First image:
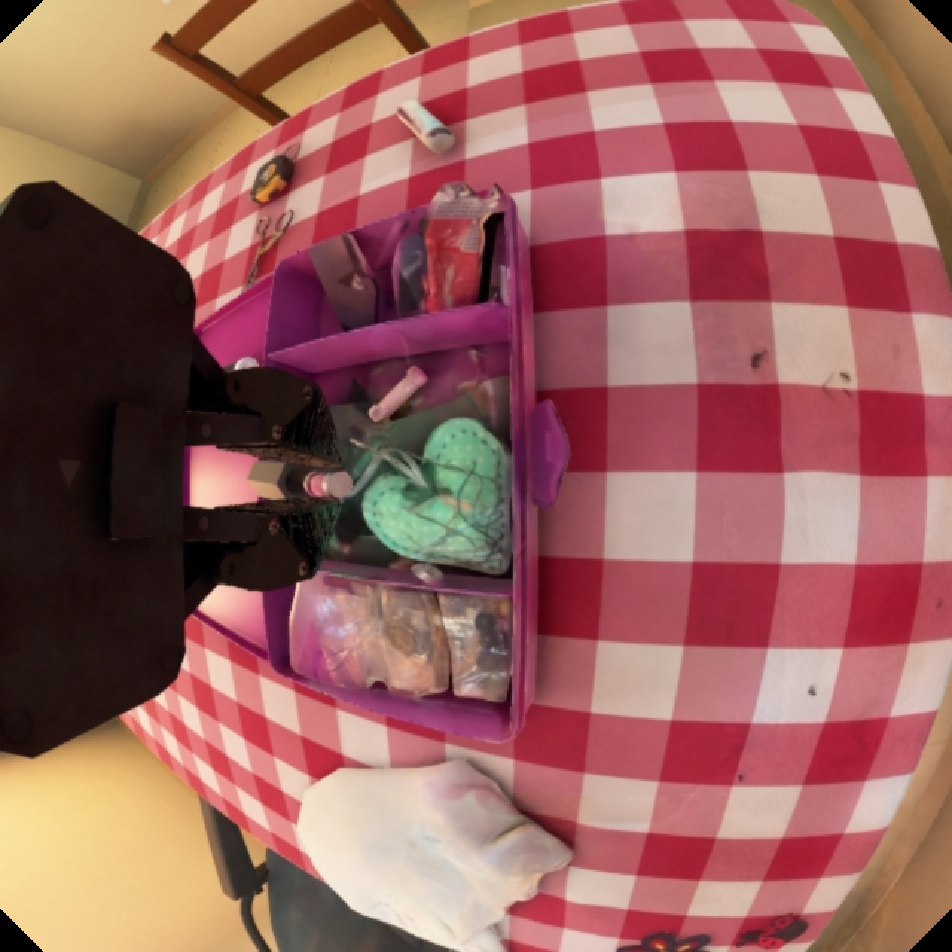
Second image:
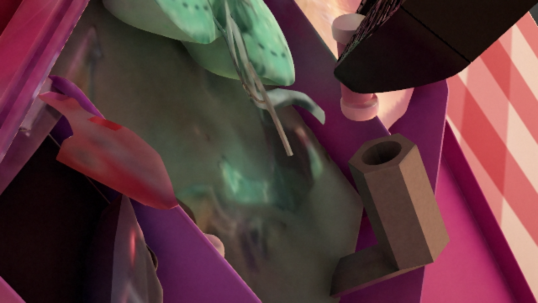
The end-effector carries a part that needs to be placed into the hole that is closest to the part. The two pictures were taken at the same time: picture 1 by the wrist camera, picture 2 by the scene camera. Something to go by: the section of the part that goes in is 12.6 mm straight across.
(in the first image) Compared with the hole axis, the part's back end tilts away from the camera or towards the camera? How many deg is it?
Towards, 15.6°

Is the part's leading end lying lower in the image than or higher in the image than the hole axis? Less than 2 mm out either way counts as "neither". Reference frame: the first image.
neither

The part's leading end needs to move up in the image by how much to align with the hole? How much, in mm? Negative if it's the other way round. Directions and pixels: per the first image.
-0.4

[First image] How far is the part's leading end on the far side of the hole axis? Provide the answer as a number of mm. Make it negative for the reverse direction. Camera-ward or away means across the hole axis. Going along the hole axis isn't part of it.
1.8

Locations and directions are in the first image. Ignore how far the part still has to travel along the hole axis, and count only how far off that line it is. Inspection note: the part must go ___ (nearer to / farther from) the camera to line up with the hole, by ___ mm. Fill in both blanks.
Nearer to, 1.8 mm

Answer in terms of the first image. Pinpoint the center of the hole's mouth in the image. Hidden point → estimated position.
(296, 481)

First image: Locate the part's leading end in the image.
(315, 483)

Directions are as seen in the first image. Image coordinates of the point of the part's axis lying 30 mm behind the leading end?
(333, 487)

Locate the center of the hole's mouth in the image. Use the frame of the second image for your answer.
(381, 153)

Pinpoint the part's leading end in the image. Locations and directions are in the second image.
(360, 111)

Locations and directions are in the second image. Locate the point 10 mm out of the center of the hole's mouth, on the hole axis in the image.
(372, 128)

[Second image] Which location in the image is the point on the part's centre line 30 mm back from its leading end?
(356, 31)

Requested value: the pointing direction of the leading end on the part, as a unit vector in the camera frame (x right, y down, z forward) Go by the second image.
[0.08, 0.83, 0.55]

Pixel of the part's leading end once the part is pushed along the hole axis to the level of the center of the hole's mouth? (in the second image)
(376, 154)

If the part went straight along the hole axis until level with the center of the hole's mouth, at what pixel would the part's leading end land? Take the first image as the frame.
(299, 481)
